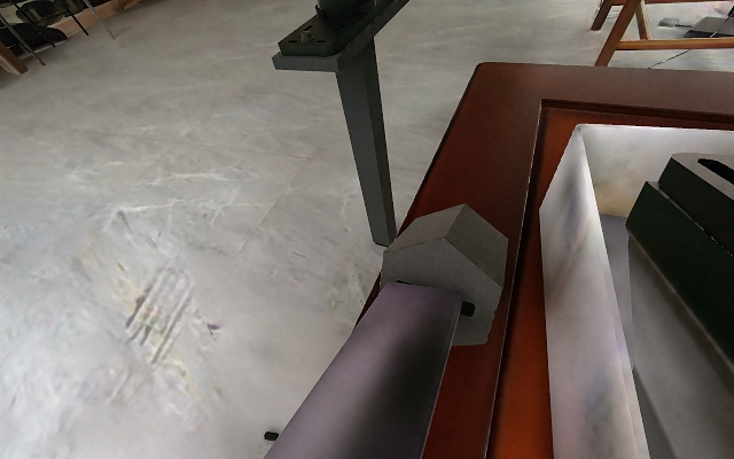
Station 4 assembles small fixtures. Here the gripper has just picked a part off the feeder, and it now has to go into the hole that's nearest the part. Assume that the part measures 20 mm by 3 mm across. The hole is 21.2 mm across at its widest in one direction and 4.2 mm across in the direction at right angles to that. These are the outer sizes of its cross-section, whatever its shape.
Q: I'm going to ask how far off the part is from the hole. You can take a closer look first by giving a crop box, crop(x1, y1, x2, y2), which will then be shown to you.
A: crop(320, 209, 570, 459)
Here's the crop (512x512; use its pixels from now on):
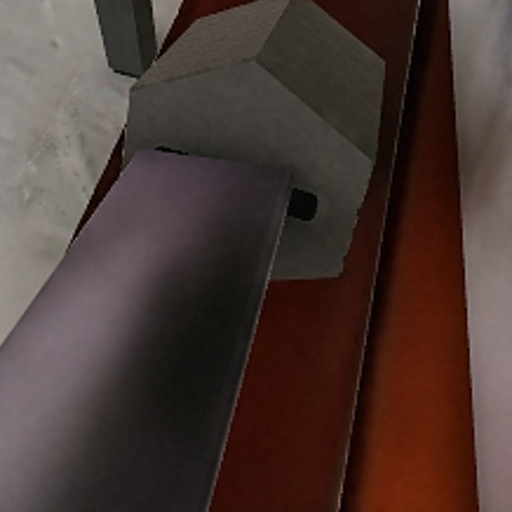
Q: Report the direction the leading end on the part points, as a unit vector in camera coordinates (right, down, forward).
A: [0.42, -0.36, 0.84]
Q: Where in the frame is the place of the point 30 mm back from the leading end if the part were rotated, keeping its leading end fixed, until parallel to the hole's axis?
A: (113, 348)
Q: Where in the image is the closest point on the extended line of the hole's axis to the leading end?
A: (228, 188)
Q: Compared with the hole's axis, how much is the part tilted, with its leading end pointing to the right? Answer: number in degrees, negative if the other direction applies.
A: -1
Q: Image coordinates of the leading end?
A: (211, 168)
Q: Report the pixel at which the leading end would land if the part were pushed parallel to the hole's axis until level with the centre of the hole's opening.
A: (214, 162)
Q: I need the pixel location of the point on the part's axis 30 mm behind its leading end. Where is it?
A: (120, 356)
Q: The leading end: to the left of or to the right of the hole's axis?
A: left
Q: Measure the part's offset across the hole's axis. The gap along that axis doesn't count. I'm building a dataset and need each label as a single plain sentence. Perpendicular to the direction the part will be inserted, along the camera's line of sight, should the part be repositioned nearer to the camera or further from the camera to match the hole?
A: It should be repositioned further from the camera.
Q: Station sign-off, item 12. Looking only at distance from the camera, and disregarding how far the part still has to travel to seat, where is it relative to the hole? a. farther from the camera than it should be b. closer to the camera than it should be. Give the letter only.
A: b
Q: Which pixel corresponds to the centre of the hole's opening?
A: (231, 182)
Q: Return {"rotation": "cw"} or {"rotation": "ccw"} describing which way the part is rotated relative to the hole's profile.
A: {"rotation": "ccw"}
